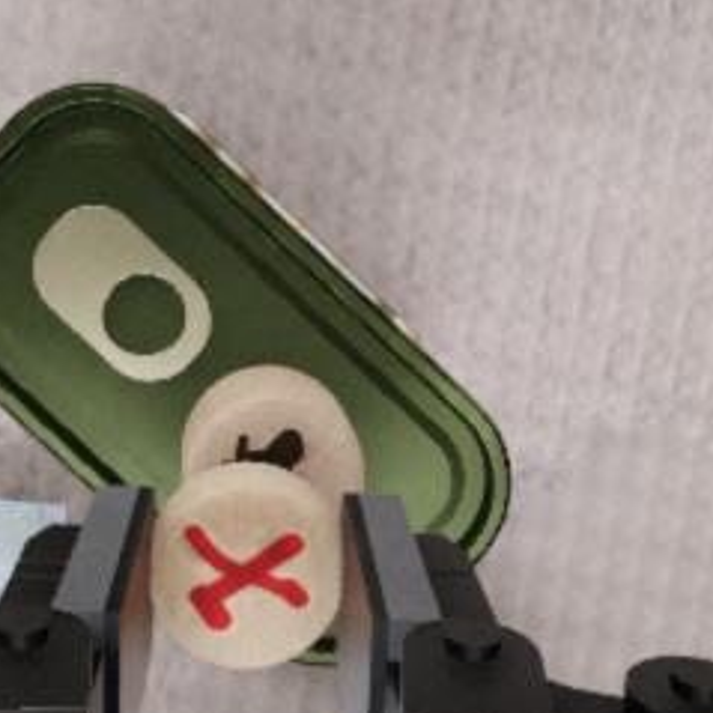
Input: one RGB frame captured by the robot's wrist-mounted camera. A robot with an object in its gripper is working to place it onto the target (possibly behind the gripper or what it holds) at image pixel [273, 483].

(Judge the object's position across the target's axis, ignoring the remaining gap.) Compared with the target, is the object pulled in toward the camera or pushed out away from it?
Pushed out
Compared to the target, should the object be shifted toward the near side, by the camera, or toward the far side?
Toward the near side, 6.2 mm.
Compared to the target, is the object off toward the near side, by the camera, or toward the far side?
Toward the far side, 6.2 mm.
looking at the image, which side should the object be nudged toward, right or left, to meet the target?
right
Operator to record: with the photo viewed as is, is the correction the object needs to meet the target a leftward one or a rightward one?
Rightward
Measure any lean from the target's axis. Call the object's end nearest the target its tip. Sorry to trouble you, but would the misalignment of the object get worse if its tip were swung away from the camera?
No
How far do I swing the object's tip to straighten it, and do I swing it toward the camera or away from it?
5°, away from the camera
